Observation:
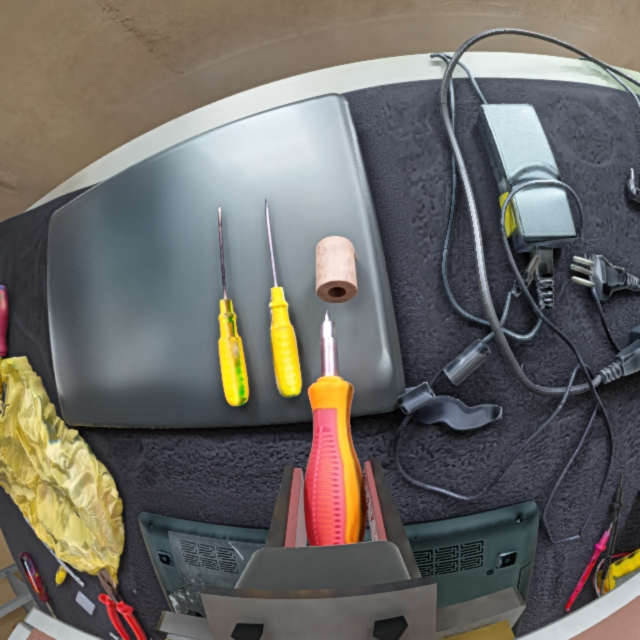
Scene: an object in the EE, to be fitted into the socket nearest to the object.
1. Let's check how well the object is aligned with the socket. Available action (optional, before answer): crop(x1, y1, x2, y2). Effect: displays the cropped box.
crop(260, 260, 370, 370)
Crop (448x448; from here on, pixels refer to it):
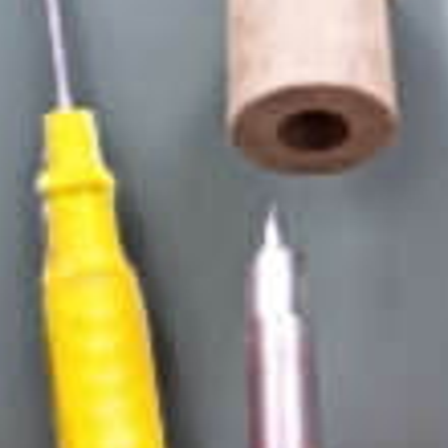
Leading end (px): (273, 203)
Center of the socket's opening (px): (313, 131)
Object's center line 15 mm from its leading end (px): (278, 318)
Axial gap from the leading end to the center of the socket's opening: 12.3 mm
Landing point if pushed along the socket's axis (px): (270, 117)

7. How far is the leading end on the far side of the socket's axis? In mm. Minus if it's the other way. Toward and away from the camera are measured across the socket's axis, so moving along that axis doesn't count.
-3.5

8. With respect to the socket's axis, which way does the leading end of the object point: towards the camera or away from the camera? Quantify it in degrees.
1 deg towards
